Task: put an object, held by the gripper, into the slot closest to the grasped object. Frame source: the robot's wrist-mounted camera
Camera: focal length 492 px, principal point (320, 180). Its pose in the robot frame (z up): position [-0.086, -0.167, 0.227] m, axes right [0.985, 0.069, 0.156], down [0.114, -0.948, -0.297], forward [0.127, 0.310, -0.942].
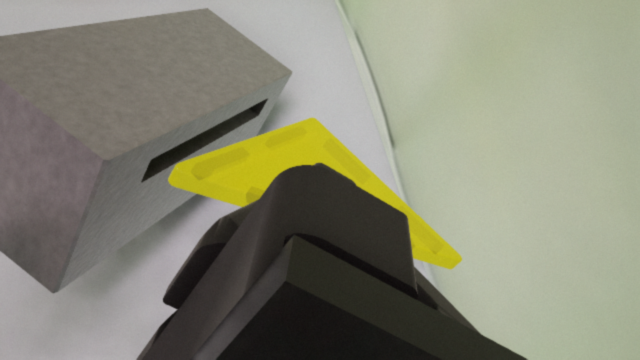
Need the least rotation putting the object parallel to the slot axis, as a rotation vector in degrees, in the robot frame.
[2, 3, 8]

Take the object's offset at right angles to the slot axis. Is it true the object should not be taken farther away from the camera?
No

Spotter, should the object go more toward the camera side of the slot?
No

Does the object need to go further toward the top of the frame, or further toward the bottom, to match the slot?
Further toward the bottom

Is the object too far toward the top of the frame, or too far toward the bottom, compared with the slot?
Too far toward the top

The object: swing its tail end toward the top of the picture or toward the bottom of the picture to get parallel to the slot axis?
up

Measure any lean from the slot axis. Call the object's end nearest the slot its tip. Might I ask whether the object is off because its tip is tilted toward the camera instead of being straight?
No

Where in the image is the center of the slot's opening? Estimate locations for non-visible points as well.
(215, 133)

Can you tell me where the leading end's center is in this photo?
(253, 141)

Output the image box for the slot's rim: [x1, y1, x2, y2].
[140, 97, 268, 183]

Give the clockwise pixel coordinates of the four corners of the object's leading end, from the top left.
(173, 163), (313, 115), (305, 127), (164, 179)

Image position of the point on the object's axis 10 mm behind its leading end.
(276, 164)

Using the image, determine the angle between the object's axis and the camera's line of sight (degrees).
72

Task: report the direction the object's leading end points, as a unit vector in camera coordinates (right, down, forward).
[-0.71, -0.69, 0.16]

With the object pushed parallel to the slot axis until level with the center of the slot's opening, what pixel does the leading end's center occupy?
(207, 106)

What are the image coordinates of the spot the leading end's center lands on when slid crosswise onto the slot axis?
(255, 163)

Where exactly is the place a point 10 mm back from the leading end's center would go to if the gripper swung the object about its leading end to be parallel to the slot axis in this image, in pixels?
(279, 161)
